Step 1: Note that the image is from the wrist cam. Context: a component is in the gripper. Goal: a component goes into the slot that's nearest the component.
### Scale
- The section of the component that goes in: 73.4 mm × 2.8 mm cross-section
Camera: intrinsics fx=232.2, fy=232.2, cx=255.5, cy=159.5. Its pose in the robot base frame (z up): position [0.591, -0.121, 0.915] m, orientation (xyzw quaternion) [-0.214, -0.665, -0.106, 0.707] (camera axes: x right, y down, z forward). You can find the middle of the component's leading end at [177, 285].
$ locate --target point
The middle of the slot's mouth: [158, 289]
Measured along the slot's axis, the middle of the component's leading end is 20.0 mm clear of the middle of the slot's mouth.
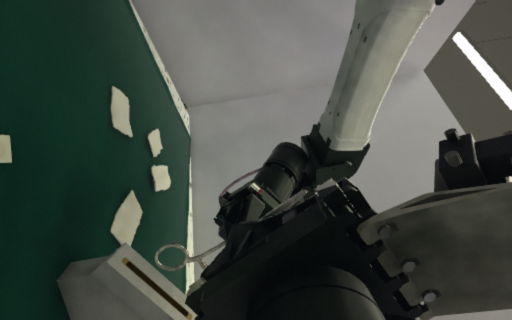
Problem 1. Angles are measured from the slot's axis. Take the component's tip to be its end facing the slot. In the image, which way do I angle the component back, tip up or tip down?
Tip up
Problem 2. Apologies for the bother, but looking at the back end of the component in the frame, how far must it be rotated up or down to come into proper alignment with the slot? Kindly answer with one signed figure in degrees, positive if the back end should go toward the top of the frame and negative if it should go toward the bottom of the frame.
-10°
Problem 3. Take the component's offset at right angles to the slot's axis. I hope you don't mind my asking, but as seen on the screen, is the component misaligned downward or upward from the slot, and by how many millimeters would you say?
Downward, 3.7 mm
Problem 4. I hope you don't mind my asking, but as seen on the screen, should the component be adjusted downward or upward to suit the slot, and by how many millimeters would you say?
Upward, 3.7 mm
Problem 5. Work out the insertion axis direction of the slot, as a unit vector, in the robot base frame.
[-0.28, 0.59, -0.76]
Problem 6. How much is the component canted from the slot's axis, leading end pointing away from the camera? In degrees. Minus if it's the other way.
-26
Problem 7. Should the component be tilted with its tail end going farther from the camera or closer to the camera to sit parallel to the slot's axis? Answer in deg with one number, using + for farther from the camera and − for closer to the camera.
-26
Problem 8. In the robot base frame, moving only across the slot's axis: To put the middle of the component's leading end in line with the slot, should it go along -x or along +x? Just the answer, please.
+x
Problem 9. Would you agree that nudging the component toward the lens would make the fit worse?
No
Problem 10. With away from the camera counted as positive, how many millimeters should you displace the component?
-6.5 mm
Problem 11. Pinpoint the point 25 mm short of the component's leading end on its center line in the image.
[199, 268]
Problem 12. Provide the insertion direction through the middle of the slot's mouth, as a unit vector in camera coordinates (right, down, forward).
[-0.70, 0.52, 0.49]
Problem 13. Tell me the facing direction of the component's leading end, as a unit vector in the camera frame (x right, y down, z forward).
[-0.80, 0.60, 0.04]
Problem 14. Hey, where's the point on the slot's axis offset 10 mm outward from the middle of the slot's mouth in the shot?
[163, 286]
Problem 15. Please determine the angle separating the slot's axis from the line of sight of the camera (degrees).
28
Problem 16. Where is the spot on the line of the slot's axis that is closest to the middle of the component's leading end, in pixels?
[169, 284]
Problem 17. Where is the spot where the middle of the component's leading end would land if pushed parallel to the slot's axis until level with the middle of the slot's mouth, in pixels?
[166, 290]
